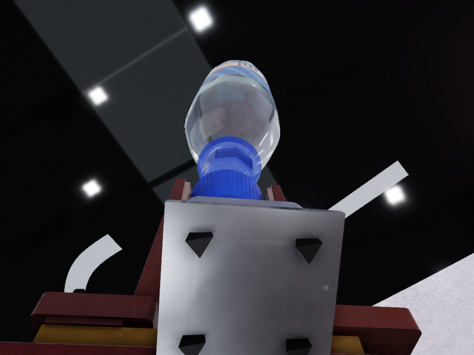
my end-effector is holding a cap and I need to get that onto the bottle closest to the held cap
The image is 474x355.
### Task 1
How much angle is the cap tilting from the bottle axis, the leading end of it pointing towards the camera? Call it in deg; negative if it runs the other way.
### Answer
6.5

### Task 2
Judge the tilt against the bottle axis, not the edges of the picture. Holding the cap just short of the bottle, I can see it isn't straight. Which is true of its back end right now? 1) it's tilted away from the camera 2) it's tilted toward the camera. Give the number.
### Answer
1

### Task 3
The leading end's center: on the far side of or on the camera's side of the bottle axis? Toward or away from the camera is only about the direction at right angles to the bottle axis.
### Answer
far side

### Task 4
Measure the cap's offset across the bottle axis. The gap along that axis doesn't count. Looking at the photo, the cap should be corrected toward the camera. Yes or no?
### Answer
Yes

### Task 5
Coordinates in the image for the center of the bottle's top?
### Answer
(228, 181)

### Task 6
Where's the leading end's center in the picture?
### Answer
(226, 199)

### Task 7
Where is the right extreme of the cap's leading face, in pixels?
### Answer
(261, 201)

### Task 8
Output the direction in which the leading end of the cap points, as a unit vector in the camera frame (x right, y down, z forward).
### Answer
[-0.03, -0.52, 0.85]

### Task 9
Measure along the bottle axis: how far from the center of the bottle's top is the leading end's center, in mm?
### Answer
12.0 mm

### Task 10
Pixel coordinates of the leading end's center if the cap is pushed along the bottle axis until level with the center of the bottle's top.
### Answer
(227, 187)
